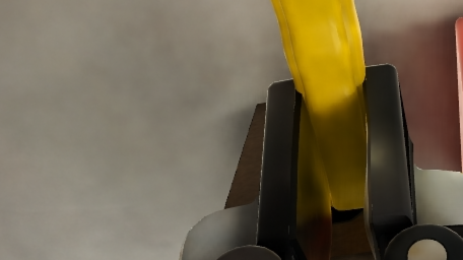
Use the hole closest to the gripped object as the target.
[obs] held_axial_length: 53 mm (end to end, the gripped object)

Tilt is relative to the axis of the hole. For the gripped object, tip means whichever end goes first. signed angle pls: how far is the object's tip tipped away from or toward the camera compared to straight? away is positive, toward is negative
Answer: +5°
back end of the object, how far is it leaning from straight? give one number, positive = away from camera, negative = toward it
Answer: -5°
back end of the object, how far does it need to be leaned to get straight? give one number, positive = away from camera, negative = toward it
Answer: +5°
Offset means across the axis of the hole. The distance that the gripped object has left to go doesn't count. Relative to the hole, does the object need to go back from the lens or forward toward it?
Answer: Back from the lens, 5.2 mm.
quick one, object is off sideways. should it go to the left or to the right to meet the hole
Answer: to the left
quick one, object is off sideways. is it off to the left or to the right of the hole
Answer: to the right
